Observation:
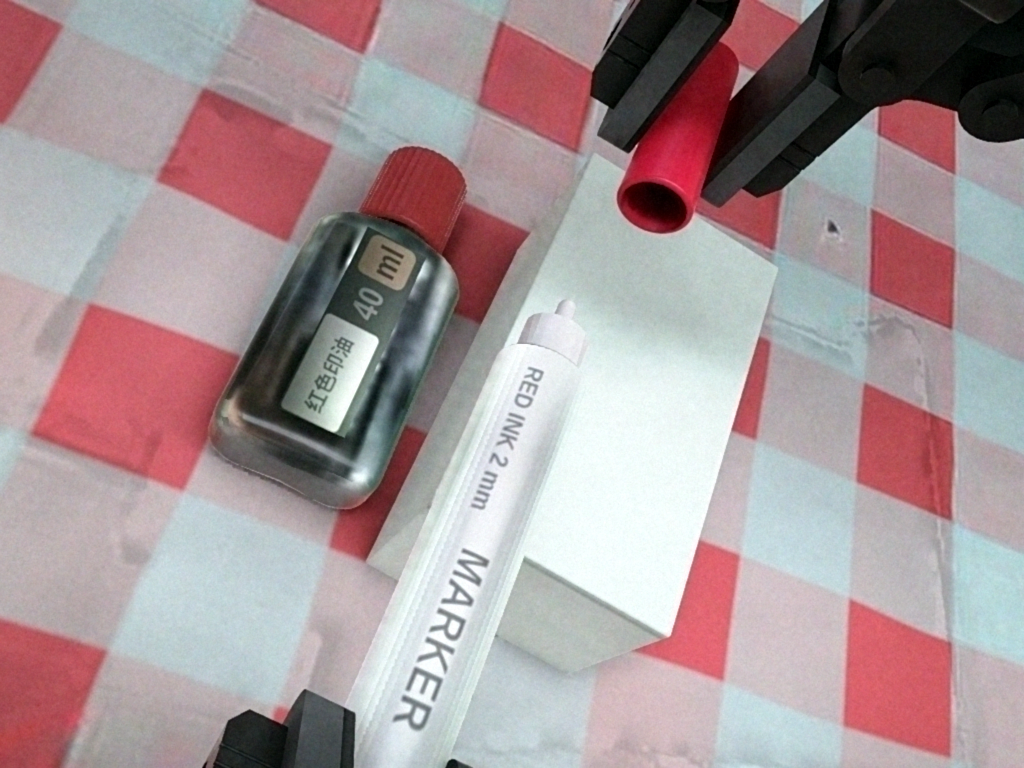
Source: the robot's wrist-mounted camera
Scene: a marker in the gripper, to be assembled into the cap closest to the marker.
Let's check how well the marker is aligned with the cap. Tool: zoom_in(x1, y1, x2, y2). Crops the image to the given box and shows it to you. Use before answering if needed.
zoom_in(370, 0, 940, 570)
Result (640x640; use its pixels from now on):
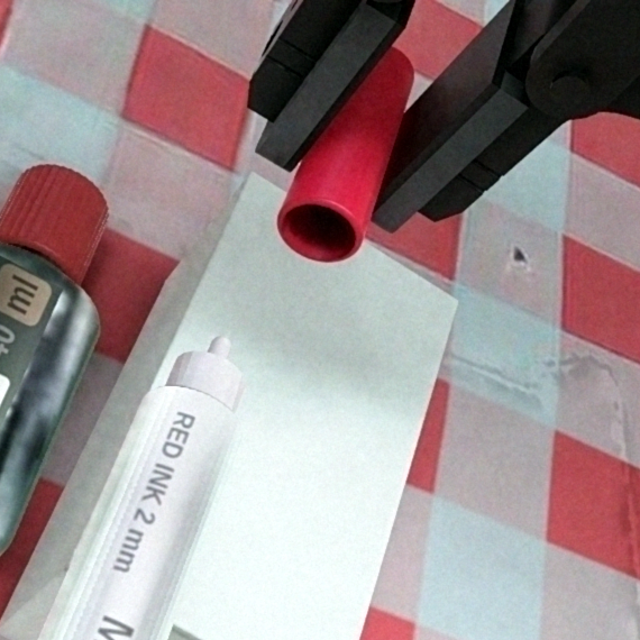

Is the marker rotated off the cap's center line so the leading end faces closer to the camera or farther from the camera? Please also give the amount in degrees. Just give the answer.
closer, 1 degree

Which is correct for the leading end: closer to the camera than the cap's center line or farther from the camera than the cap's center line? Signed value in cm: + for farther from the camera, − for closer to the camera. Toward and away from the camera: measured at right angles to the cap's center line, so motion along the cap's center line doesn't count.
-0.19

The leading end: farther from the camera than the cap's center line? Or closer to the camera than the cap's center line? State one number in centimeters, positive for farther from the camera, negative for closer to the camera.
-0.19

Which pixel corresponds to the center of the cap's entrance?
(318, 233)

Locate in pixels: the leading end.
(224, 338)

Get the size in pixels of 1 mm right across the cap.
6.4

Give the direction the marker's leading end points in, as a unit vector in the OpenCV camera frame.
[0.33, -0.79, 0.51]

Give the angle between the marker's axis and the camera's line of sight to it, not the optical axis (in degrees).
54 degrees

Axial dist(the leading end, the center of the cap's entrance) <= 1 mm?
no

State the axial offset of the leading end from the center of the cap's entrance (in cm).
2.71 cm

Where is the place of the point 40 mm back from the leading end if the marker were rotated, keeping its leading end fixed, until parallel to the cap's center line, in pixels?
(126, 574)

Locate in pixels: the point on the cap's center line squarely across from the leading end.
(268, 364)

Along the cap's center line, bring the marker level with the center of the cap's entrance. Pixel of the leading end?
(278, 208)
